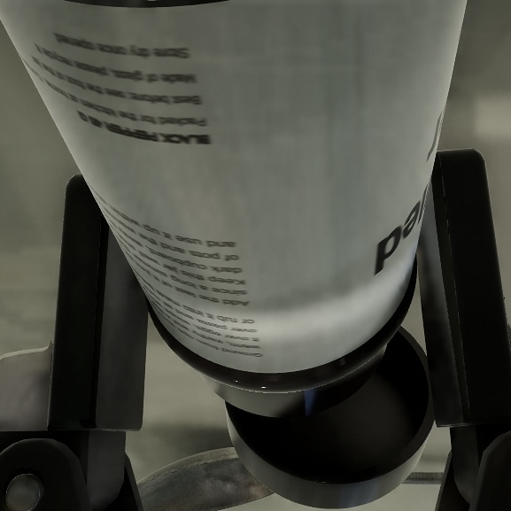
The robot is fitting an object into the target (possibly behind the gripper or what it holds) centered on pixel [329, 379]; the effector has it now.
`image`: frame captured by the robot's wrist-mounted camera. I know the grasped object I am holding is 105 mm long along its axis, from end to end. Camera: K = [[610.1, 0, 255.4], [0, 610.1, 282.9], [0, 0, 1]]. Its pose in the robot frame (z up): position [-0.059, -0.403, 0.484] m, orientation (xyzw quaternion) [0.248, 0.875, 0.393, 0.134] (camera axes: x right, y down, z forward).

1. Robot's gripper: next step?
Swing the object's back end 3.6° to the right and 10.3° away from the viewer, pivoting on its leading end. Move the object 9.5 mm to the right and 3.0 mm toward the viewer. Then push it straight in.
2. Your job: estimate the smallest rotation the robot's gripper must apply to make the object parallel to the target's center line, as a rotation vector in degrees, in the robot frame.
[9, -5, -4]
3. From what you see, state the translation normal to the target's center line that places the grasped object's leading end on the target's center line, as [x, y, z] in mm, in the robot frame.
[-8.0, 4.8, 3.6]
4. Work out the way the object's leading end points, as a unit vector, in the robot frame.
[0.44, 0.88, -0.17]
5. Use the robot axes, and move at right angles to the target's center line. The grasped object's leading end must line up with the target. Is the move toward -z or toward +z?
+z
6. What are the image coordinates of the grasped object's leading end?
[285, 318]
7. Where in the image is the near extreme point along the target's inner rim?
[326, 472]
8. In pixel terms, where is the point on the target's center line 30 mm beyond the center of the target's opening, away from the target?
[340, 285]
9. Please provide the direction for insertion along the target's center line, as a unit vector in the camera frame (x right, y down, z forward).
[0.03, 0.66, 0.75]
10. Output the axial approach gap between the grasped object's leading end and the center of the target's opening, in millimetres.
15.8 mm
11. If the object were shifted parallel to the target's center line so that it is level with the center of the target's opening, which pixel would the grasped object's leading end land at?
[285, 364]
